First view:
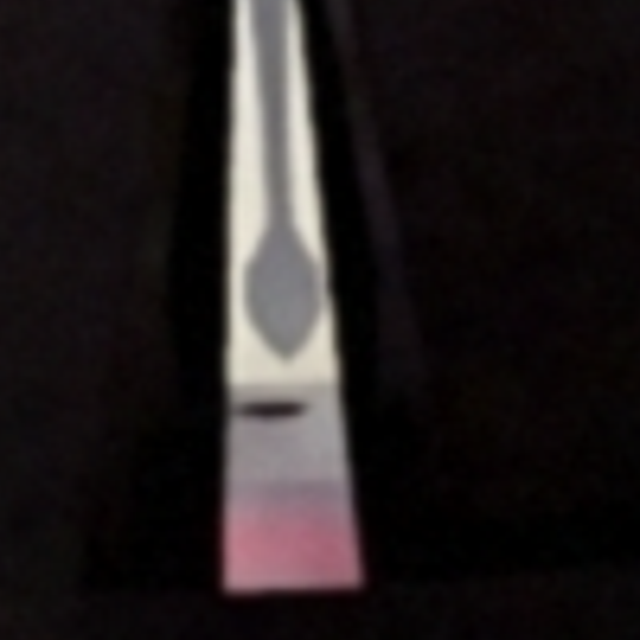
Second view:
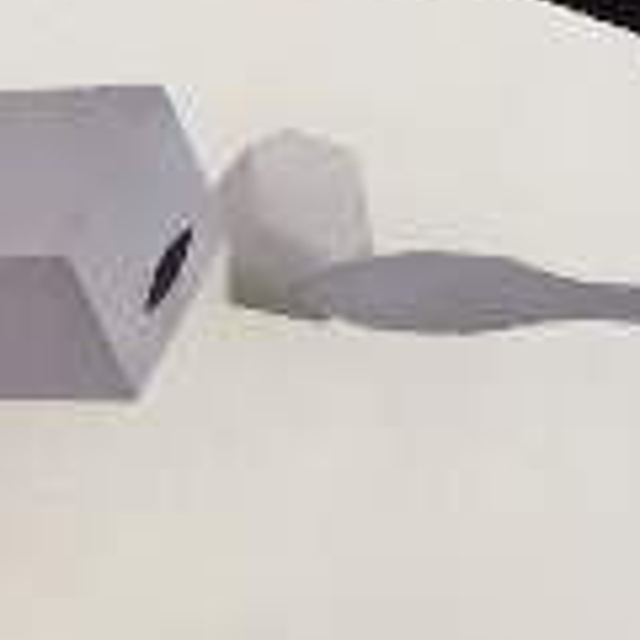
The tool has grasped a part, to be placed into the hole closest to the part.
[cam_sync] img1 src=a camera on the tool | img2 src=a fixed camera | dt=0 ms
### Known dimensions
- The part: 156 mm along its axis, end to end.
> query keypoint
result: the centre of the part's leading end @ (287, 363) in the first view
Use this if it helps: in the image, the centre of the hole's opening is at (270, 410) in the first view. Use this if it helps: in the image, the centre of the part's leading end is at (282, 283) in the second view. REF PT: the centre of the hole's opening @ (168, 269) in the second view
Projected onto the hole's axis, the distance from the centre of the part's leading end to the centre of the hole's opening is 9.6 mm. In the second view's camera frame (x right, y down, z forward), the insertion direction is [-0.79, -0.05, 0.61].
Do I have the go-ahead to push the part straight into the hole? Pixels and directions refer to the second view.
Not yet. Swing the part's tail end 4 deg toward the top of the picture and 2 deg toward the viewer, pivoting on its leading end. Shift the part 0.9 mm toward the top of the picture and 1.9 mm away from the viewer. Then push it straight in.
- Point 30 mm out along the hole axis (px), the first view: (253, 232)
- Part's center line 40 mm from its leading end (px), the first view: (272, 65)
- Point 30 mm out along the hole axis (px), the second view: (591, 265)
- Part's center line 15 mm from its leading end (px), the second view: (500, 297)
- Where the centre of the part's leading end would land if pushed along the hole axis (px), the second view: (153, 284)
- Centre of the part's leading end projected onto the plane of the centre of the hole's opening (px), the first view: (291, 414)
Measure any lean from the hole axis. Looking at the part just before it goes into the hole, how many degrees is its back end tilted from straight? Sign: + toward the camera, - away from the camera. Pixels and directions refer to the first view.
-4°
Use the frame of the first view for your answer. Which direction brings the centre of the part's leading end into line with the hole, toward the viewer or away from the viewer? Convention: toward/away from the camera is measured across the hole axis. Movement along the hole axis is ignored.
Away
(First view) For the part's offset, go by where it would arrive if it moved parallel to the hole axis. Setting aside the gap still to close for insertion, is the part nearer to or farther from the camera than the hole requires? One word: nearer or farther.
nearer
